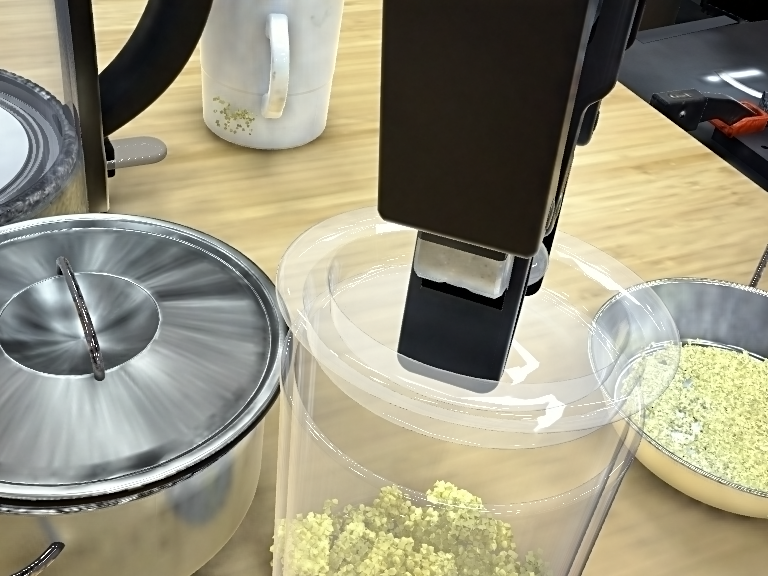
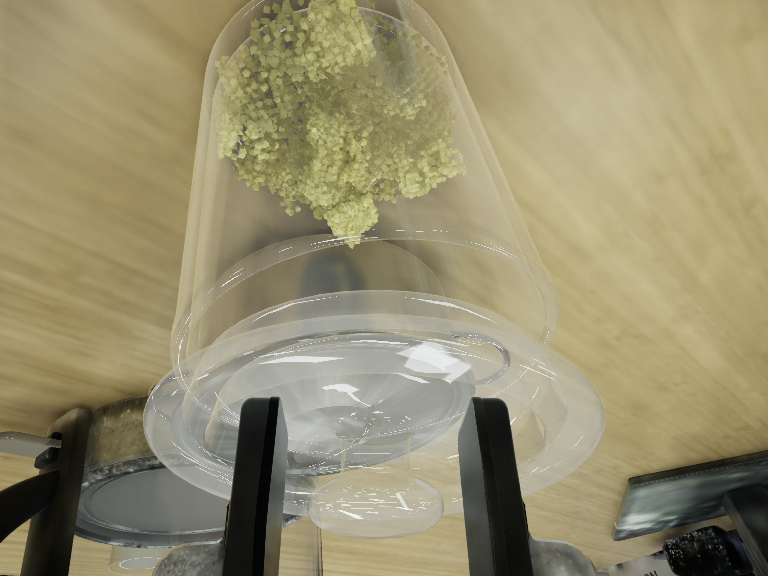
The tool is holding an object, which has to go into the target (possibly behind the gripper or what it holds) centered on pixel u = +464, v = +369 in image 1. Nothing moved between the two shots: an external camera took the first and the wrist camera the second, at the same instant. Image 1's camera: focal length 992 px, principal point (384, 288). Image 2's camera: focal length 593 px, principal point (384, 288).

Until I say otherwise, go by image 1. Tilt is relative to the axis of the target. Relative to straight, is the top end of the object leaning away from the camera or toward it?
It leans 7.4 degrees away from the camera.
